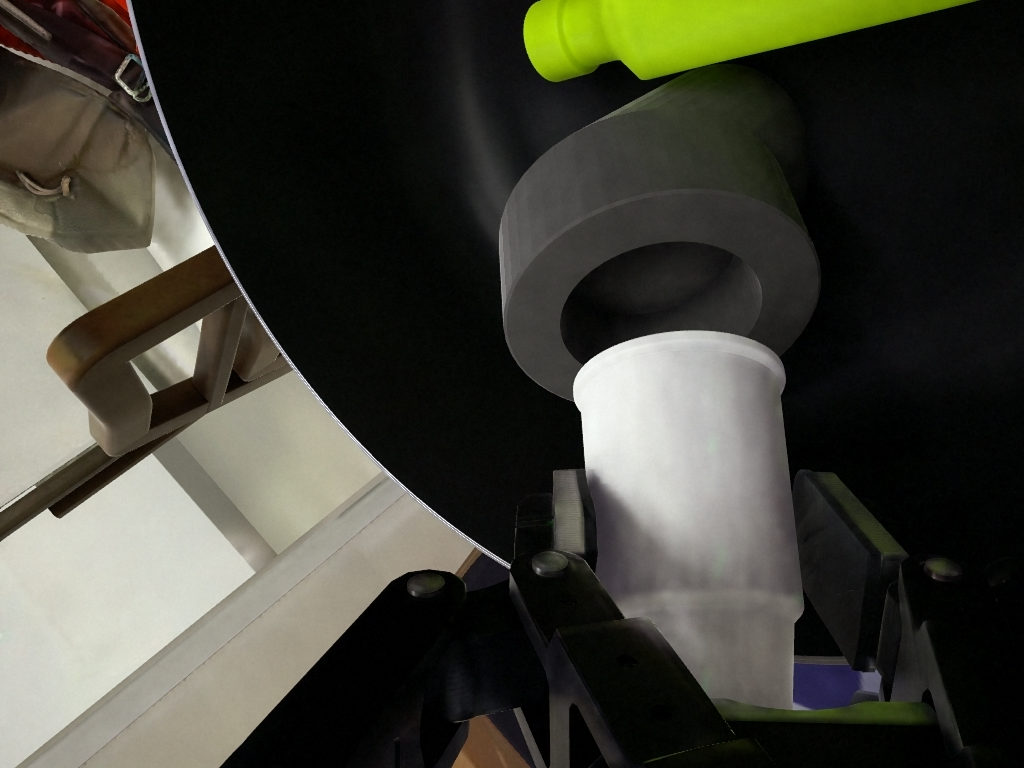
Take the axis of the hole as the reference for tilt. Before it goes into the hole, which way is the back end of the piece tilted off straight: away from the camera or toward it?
The back end is tilted 9° away from the camera.

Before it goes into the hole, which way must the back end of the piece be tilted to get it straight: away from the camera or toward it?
The back end must be tilted 9° toward the camera.

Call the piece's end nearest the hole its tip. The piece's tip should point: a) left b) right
a

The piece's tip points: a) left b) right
b

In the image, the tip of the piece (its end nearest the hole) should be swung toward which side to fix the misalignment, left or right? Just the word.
left

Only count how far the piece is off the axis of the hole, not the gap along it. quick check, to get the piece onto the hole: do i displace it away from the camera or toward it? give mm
away from the camera, 10 mm

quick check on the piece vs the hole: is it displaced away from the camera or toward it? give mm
toward the camera, 10 mm
